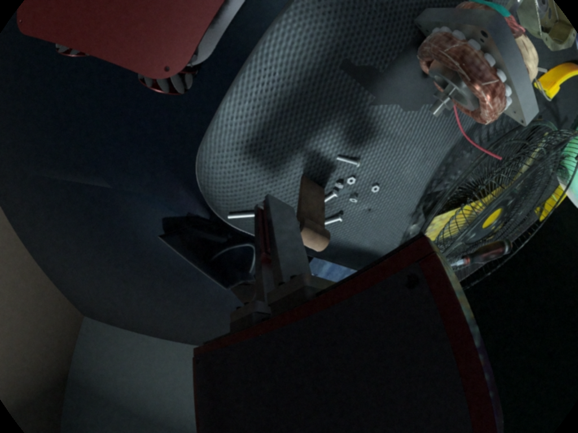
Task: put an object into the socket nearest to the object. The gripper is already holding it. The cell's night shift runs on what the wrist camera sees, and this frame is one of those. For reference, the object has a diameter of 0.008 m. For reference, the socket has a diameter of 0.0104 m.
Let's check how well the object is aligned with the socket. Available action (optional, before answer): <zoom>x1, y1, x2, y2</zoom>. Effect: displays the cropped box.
<zoom>250, 170, 350, 270</zoom>
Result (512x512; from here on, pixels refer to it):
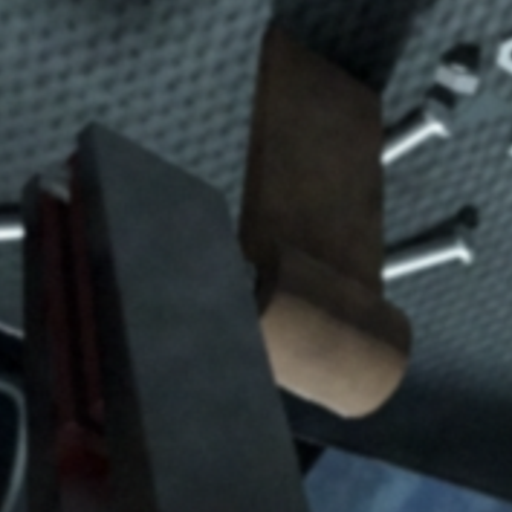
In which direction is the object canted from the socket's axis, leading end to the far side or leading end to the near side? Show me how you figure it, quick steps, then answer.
If it were straight, the object would be seen about 60° from end-on
It's seen about 57° from end-on
Its tail end leans 60 - 57 = 3° to the near side, so its leading end points to the far side
=> Far side
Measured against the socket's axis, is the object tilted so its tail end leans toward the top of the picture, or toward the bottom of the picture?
Up
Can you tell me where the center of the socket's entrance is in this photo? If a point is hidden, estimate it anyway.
(238, 292)
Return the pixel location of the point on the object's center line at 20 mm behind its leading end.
(137, 226)
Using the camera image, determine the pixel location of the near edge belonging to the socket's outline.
(254, 301)
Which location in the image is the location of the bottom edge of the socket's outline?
(222, 324)
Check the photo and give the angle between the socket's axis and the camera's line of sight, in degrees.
60
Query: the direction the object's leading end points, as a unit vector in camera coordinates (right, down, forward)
[0.73, 0.45, 0.51]
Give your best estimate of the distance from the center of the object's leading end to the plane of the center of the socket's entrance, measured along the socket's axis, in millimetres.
0.6
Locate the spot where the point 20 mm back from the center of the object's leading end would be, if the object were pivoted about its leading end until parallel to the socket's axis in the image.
(130, 232)
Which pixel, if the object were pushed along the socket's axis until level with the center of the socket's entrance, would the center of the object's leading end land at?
(246, 291)
